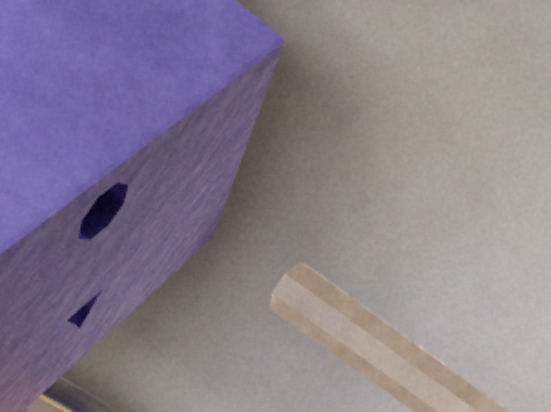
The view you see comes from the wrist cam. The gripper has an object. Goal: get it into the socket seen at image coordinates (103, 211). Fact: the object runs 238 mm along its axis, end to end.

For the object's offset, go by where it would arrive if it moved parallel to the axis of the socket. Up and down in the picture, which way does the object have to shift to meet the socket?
Down

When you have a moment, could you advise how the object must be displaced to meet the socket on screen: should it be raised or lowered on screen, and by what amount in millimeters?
Lowered, 5.7 mm

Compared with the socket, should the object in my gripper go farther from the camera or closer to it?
It should go farther from the camera.

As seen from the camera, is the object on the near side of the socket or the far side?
near

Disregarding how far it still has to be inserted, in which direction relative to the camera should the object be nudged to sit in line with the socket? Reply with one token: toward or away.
away

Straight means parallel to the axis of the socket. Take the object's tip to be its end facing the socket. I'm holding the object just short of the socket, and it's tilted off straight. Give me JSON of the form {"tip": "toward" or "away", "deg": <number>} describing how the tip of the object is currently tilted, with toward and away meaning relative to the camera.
{"tip": "away", "deg": 13}

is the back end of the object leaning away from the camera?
no

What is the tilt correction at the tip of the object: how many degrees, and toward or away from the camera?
13° toward the camera
